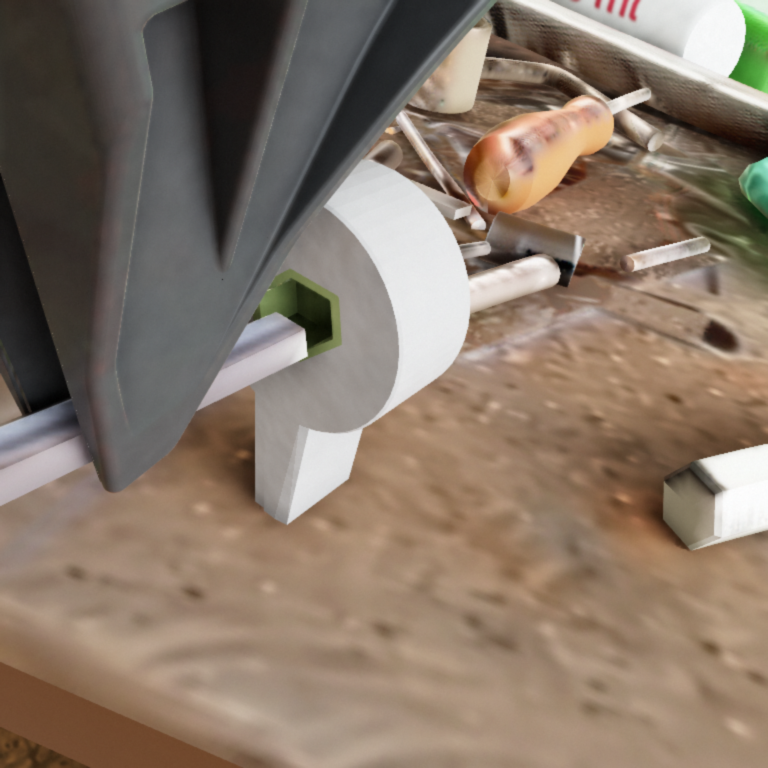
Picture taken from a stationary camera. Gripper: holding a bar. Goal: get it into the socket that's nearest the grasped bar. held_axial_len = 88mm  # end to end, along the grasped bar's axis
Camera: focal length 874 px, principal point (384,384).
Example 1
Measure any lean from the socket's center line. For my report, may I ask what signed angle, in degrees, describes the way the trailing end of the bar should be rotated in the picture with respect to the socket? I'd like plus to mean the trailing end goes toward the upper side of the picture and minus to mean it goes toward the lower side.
-2°
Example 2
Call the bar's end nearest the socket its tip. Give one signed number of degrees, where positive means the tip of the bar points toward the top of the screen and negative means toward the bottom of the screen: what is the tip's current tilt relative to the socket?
-2
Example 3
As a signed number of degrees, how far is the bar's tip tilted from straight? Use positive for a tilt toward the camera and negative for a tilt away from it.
-3°
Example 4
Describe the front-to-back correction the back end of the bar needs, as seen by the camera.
Leaning away from the camera
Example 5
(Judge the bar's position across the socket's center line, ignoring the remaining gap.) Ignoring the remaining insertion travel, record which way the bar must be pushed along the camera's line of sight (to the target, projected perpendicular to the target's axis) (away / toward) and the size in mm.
Toward, 2 mm
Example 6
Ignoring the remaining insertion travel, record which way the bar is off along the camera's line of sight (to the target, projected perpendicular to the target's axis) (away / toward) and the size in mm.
Away, 2 mm
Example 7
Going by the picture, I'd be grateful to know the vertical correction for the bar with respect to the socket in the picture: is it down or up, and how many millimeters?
Up, 2 mm
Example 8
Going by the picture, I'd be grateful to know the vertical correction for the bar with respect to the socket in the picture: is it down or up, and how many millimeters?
Up, 2 mm
